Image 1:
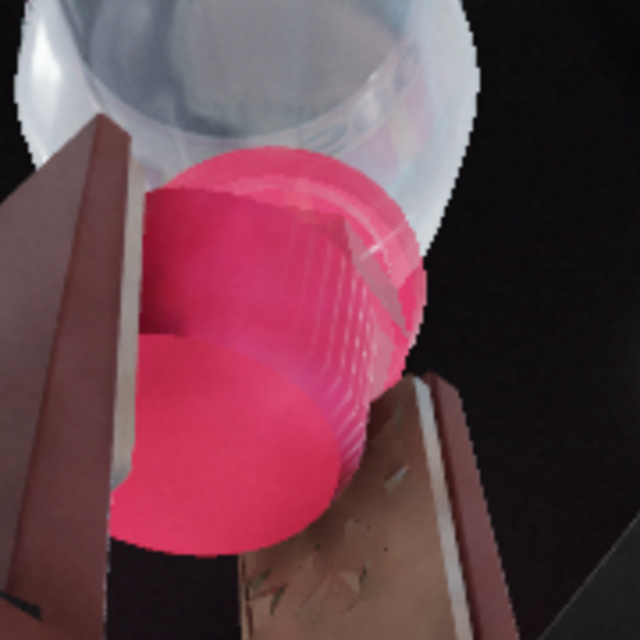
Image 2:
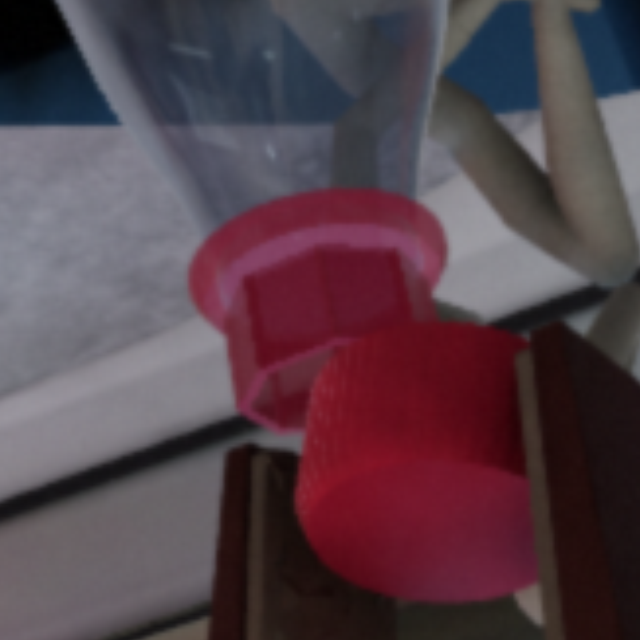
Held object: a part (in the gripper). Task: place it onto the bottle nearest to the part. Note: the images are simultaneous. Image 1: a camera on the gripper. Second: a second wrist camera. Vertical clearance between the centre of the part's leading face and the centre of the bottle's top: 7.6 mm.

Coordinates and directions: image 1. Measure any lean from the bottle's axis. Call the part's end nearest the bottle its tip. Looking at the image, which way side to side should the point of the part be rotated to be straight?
Left
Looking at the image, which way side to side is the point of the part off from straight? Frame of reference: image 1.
Right
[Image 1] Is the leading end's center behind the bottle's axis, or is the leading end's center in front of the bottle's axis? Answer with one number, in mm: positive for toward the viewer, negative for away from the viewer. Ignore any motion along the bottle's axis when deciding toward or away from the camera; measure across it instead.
9.7
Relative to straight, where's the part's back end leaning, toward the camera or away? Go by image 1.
It's leaning away from the camera.
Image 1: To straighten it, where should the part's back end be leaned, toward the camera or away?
It should be leaned toward the camera.
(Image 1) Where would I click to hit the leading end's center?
x=204, y=318
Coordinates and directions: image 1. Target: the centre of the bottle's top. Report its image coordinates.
x=278, y=369
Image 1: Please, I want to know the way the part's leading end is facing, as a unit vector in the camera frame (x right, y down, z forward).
[0.12, -0.49, 0.86]
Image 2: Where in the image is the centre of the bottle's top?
x=345, y=388
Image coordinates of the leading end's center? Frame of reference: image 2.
x=447, y=411
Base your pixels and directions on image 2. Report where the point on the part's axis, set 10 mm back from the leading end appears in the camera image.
x=443, y=487
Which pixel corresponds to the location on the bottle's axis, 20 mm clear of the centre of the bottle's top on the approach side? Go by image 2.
x=378, y=552
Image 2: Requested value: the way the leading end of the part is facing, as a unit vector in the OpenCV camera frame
[0.00, -0.71, 0.70]
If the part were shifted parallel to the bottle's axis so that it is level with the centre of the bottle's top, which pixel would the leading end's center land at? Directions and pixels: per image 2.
x=432, y=351
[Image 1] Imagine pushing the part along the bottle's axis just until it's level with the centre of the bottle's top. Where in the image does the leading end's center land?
x=203, y=282
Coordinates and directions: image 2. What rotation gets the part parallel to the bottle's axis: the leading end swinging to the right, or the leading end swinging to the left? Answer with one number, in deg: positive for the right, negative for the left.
-14.2
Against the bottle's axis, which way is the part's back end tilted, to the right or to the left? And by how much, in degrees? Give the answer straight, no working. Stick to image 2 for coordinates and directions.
14.2° left
